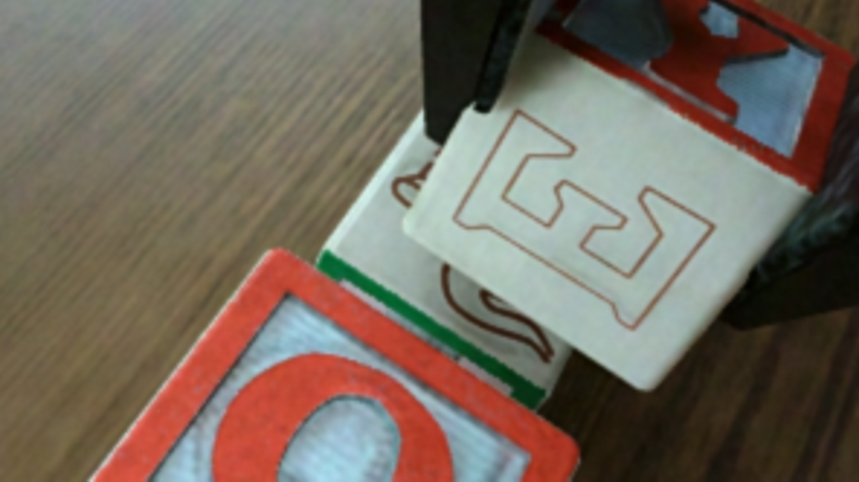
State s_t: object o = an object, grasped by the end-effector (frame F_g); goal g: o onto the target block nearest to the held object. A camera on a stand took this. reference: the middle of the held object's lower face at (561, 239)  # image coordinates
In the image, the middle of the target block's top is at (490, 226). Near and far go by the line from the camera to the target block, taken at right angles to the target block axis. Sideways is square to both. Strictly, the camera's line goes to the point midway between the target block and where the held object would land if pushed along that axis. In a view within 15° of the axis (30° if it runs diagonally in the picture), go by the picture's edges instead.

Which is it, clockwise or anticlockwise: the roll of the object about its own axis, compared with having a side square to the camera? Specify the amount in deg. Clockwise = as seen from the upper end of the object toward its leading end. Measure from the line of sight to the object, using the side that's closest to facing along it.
anticlockwise, 2 degrees
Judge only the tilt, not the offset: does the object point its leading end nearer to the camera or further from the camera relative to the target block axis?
nearer
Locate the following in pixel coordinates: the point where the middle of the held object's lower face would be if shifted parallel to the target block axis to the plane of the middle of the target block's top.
(547, 259)
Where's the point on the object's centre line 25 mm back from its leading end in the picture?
(672, 75)
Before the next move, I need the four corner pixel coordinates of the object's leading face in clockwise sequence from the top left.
(491, 111), (711, 244), (649, 400), (394, 233)
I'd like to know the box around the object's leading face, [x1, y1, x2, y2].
[394, 111, 711, 400]
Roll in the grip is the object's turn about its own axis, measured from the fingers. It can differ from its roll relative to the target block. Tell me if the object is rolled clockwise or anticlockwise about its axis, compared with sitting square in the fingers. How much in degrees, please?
clockwise, 1 degree
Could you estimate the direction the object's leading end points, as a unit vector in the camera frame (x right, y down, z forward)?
[-0.27, 0.75, 0.60]
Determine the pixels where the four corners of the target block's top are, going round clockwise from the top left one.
(439, 83), (649, 206), (550, 396), (320, 247)
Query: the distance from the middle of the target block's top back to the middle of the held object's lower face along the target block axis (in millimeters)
4.7 mm
